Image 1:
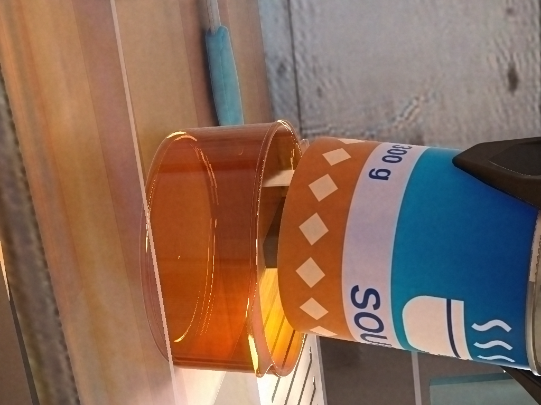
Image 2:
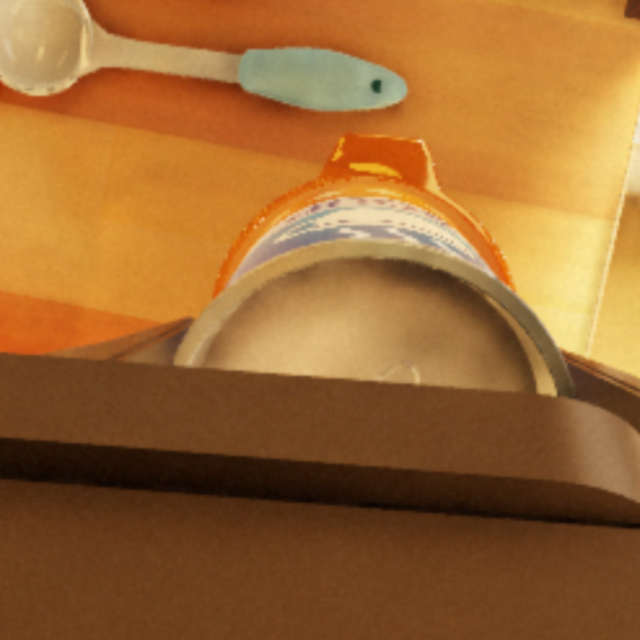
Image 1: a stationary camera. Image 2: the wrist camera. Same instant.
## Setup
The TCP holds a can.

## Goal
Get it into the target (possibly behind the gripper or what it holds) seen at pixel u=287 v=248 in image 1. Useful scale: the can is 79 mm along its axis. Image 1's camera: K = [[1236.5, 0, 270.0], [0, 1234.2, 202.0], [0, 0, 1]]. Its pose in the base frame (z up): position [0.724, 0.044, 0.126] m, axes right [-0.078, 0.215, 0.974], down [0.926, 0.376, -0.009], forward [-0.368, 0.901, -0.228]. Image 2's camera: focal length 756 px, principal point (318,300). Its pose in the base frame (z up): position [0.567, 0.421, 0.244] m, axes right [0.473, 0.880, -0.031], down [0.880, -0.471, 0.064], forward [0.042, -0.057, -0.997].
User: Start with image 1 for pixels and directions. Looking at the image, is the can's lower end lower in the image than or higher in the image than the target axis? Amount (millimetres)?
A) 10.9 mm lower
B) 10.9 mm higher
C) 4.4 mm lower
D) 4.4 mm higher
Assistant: D
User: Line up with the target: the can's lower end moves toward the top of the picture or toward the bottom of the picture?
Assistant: Down
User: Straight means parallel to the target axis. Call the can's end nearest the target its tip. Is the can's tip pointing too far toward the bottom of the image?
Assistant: No
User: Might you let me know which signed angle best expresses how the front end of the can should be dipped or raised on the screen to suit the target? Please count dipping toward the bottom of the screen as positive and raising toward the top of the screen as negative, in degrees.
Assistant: +7°
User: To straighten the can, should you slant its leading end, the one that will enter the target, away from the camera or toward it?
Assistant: toward
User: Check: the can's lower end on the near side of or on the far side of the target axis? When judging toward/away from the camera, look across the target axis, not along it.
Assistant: Far side
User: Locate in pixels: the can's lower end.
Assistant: (315,234)
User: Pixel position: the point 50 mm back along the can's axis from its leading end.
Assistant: (463,254)
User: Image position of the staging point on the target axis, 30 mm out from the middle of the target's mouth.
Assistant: (377,248)
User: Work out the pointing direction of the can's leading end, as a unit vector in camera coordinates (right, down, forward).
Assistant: [-0.92, -0.11, 0.38]
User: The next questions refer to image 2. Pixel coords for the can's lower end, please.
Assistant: (360,310)
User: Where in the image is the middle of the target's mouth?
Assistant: (363,327)
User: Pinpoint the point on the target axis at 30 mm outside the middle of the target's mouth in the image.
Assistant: (367,340)
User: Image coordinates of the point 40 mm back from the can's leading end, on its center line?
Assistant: (362,363)
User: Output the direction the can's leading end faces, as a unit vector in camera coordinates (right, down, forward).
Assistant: [0.04, -0.27, 0.96]
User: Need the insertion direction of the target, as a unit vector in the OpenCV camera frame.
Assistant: [0.03, -0.06, 1.00]
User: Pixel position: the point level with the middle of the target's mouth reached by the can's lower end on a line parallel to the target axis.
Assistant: (359,307)
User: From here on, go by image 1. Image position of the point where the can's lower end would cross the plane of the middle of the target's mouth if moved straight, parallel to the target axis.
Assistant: (289,234)
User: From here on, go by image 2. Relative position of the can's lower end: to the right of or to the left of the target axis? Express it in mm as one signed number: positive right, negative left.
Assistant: -1.1
